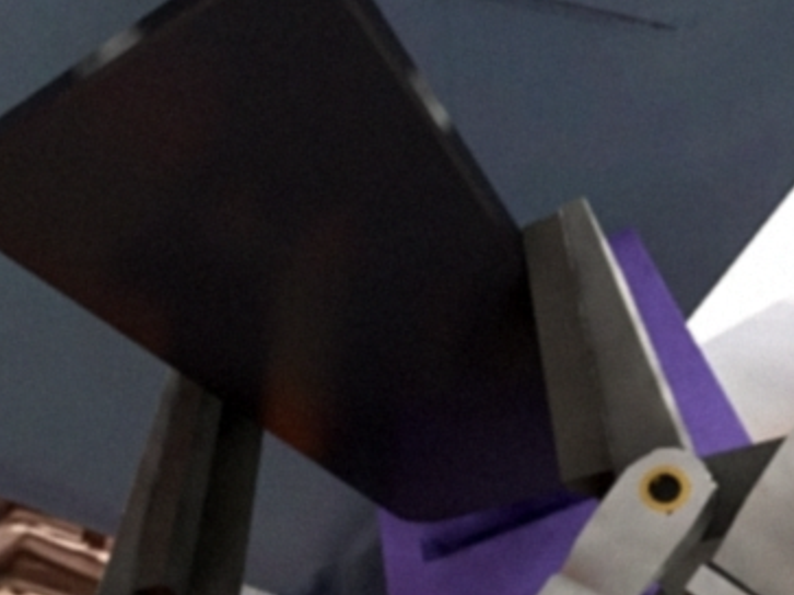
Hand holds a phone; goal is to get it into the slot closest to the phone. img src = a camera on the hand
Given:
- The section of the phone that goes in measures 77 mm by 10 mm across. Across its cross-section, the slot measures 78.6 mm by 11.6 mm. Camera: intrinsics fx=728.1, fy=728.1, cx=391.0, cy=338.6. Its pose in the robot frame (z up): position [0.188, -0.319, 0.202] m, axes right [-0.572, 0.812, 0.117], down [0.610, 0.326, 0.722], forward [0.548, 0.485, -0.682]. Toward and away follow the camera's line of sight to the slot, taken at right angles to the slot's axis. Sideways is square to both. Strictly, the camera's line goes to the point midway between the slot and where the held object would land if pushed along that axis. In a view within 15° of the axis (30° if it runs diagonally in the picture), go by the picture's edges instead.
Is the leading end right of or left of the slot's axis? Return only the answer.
Right

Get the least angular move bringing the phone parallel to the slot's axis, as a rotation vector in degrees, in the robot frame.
[2, -1, 0]

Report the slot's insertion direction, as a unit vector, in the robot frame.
[0.39, 0.92, 0.00]

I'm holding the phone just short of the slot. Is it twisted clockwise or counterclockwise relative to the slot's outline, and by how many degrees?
Clockwise, 8 degrees.

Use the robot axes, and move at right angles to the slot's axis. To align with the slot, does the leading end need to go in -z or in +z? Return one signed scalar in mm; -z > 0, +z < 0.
-1.0

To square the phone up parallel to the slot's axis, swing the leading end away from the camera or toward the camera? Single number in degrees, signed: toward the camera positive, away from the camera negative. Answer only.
2

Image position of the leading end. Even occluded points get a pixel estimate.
[525, 486]

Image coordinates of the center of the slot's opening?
[533, 502]

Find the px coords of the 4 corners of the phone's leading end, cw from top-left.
[427, 497], [629, 443], [637, 473], [429, 526]

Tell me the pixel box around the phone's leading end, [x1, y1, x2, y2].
[427, 443, 637, 526]

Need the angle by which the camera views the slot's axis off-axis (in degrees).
32°

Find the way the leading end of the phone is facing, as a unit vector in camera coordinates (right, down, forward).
[0.51, 0.51, 0.69]

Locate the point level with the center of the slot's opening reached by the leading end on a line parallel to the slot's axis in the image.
[536, 498]
